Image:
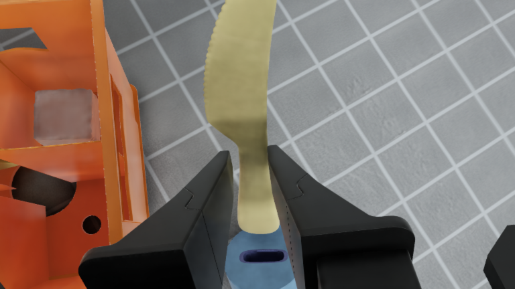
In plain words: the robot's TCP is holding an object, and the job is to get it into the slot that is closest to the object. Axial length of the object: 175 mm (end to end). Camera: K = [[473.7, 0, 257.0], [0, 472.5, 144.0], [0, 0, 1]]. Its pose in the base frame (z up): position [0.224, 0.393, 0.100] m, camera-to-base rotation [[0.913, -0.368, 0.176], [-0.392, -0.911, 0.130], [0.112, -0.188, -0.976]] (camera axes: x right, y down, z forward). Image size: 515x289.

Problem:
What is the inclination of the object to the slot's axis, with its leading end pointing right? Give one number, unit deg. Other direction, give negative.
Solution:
-3

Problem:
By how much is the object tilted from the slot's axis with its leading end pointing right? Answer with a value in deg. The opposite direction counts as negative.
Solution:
-3

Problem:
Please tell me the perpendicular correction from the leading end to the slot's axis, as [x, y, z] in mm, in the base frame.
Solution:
[-2.7, -5.3, 4.1]

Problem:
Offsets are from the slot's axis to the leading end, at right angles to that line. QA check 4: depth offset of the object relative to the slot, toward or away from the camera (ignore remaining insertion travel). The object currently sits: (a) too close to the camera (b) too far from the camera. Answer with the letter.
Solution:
b

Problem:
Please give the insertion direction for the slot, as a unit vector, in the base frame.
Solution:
[0.00, -0.61, -0.79]

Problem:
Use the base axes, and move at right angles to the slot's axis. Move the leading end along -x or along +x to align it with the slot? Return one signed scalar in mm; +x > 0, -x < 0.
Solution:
-2.7

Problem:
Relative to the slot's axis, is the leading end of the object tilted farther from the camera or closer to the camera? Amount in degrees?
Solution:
farther, 15°

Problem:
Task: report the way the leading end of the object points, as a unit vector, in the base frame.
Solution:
[0.00, -0.39, -0.92]
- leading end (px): (259, 231)
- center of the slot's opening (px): (263, 256)
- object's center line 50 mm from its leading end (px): (255, 192)
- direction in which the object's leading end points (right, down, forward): [0.04, 0.53, 0.85]
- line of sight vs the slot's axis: 33°
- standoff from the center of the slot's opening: 13.8 mm
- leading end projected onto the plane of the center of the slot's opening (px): (263, 245)
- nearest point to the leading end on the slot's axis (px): (259, 242)
